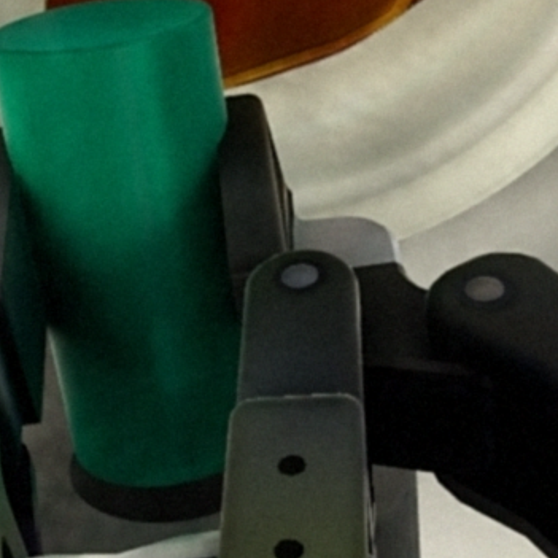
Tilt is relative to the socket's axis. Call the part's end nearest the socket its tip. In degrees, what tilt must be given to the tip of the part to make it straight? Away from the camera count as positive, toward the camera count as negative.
+4°

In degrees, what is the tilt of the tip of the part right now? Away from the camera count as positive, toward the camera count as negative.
-4°

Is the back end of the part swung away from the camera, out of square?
Yes
